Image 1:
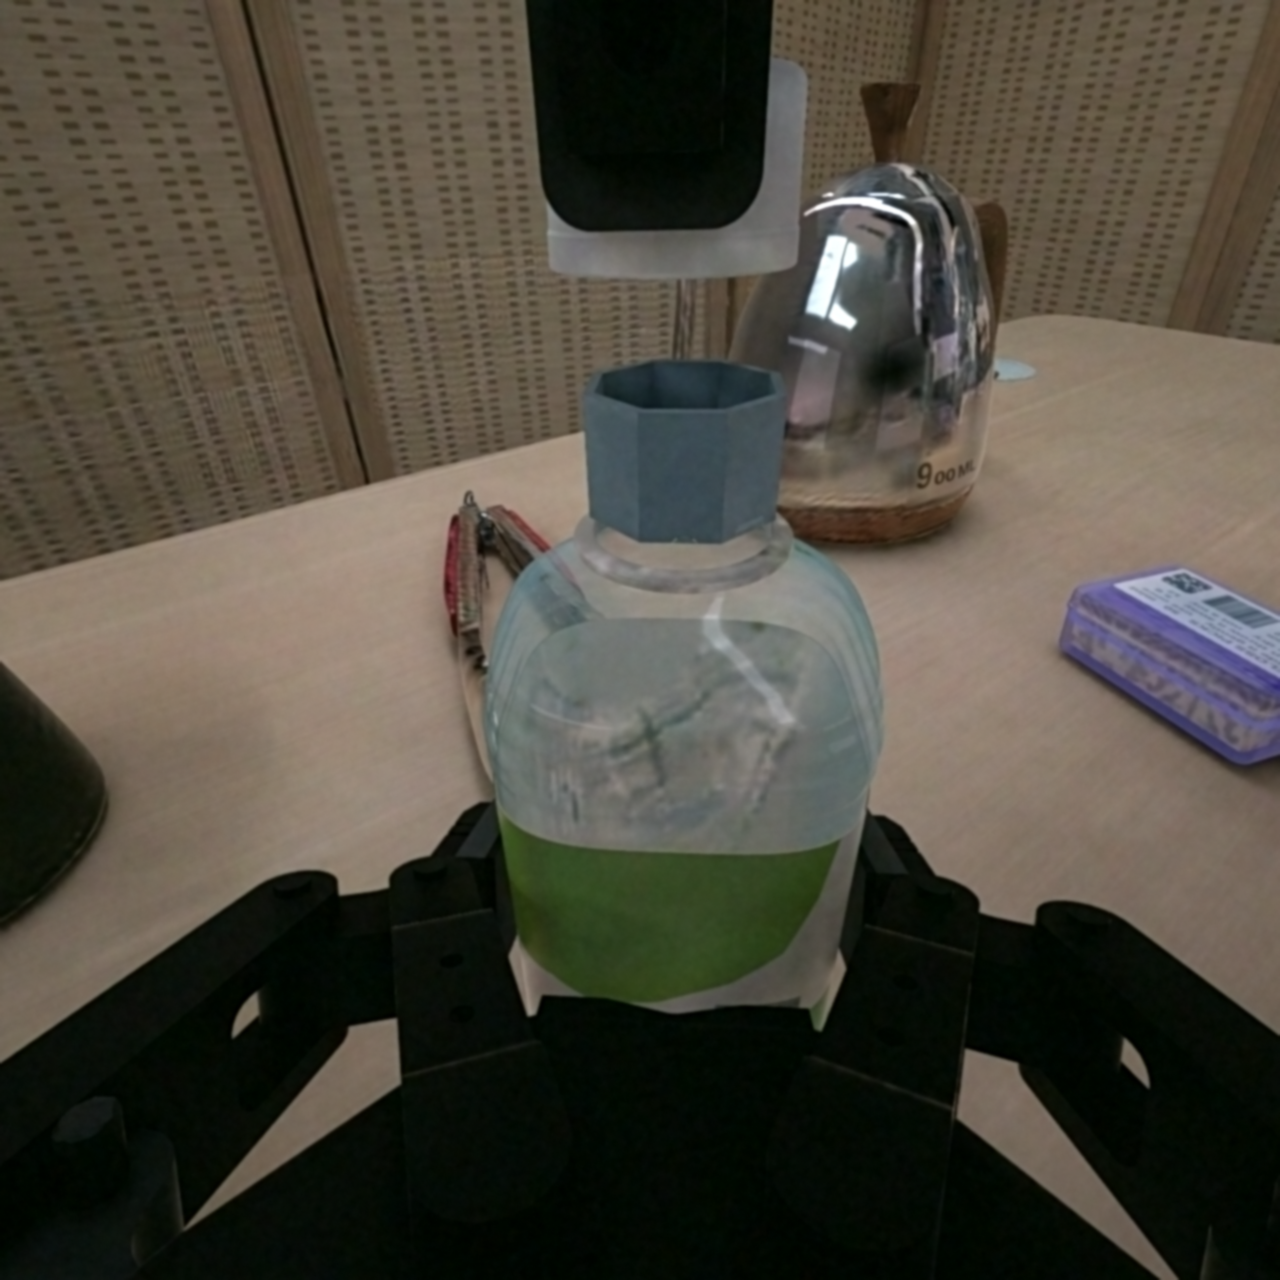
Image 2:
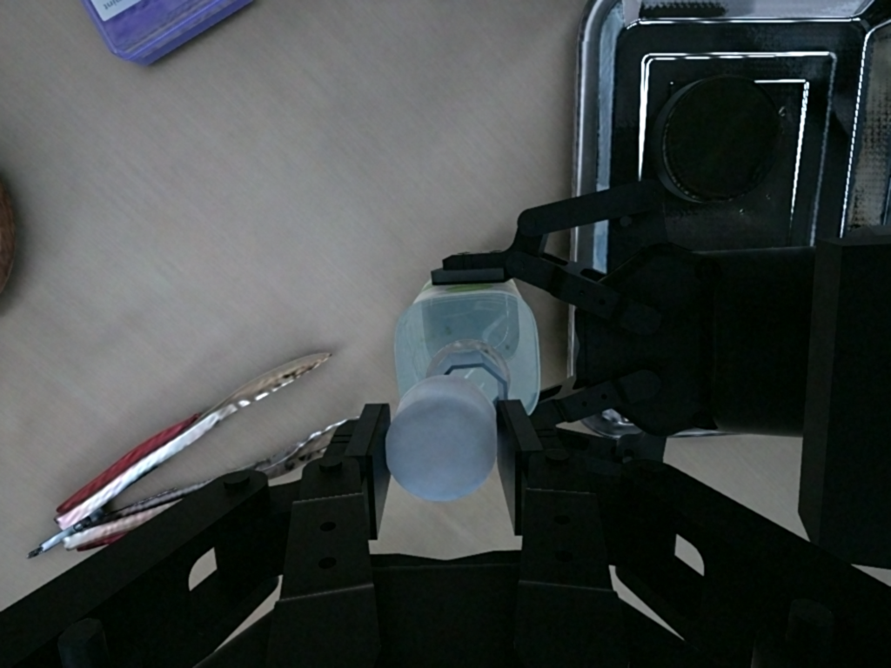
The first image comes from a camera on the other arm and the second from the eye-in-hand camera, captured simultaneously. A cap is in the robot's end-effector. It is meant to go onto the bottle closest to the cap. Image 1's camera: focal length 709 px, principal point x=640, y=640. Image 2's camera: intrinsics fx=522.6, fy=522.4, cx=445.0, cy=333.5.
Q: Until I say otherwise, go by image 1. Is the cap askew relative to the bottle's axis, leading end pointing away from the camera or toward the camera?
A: Toward

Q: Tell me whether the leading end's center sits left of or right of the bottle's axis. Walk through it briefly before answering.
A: Leading end at x=672, y=265, bottle at x=685, y=382
Gap along the axis ≈ 12.6 mm
Pushed straight on, it lands at x=671, y=365
Its miss has a component of 13.7 px left
Scale that way ≈ 7.36 px/mm
Offset = 13.7 / 7.36 = 1.9 mm
So: Left

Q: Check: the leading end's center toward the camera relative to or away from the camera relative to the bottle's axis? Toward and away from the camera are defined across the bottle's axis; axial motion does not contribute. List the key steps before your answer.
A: Image 1: leading end at x=672, y=265, bottle at x=685, y=382
Image 2: leading end at x=445, y=423, bottle at x=470, y=400
Let g be the gap along the axis, d the offset away from image 1's camera, and s the offset to the right in image 1
s ≈ -1.9 mm
In image 1 it looks 14.5 mm out along the axis: 0.97 g + 0.26 d = 14.5
In image 2 it looks -9.2 mm across the axis (right is positive): -0.99 d + 0.14 s = -9.2
Solving: g = 12.5 mm, d = 9.0 mm
So: Away
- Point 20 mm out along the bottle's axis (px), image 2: x=476, y=423
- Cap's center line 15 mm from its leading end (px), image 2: x=446, y=443
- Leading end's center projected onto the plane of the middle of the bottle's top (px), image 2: x=444, y=408

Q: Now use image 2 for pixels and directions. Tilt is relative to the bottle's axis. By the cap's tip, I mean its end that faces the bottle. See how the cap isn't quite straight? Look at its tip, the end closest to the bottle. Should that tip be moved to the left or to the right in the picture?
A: Left

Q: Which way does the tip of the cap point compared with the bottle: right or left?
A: Right

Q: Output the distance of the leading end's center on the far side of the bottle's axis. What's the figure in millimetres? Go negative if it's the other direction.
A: 1.2
